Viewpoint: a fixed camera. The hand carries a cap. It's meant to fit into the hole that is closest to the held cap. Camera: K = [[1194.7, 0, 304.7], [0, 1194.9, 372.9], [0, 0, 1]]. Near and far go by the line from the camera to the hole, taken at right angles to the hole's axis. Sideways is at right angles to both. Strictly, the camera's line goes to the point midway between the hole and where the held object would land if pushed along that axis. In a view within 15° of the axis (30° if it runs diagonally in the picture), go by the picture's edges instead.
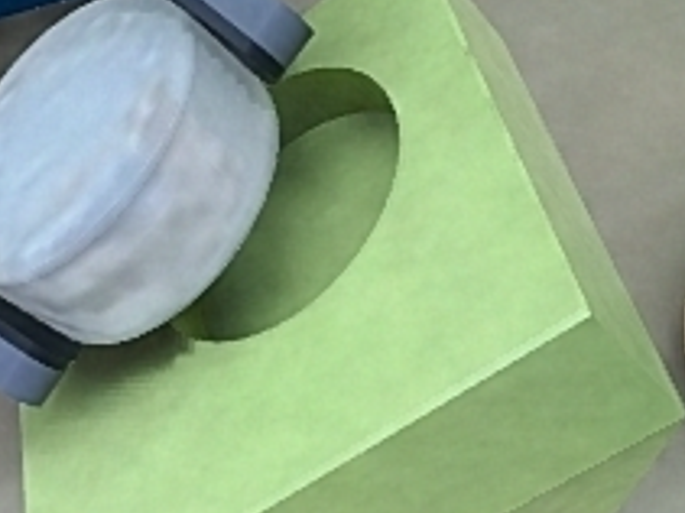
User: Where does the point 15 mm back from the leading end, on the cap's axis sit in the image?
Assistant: (66, 135)

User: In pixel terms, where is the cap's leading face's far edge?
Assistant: (95, 151)

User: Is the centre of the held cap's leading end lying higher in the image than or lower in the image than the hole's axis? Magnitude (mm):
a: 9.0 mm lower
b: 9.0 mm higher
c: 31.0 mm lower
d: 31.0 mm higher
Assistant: a

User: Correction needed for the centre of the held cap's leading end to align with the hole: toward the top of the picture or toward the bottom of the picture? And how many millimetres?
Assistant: Up, 9.0 mm

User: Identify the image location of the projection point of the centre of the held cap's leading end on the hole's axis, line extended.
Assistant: (207, 150)

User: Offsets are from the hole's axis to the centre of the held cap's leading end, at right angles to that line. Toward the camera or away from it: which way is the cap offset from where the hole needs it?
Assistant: Away

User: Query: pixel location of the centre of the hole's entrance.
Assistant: (267, 200)

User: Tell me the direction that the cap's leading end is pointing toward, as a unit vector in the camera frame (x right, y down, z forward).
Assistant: [0.59, 0.42, 0.69]

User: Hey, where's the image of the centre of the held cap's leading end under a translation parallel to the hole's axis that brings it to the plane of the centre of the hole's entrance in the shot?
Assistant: (217, 250)

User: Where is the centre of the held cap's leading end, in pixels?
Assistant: (155, 203)

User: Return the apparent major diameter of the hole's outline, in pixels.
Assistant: 318 px

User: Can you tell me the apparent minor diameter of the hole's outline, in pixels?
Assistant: 189 px

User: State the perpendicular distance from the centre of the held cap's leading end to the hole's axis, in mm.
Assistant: 9.1 mm
